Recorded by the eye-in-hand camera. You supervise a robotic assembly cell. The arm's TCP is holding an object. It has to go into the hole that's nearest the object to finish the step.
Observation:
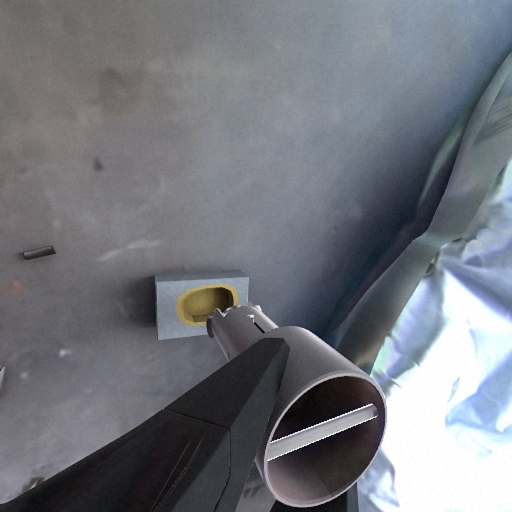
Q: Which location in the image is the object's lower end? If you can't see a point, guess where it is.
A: (234, 319)
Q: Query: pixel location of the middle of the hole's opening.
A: (208, 304)
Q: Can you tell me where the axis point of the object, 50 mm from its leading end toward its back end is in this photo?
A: (268, 362)
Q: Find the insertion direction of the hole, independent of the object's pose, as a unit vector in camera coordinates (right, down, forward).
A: [-0.34, -0.18, 0.92]
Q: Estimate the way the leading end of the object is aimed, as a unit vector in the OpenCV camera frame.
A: [-0.36, -0.17, 0.92]
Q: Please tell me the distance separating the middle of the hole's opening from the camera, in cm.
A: 19.8 cm
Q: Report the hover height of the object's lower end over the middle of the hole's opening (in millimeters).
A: 28.6 mm
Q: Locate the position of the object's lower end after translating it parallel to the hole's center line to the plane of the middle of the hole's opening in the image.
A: (222, 303)
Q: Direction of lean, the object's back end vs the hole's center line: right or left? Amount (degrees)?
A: Right, 1°
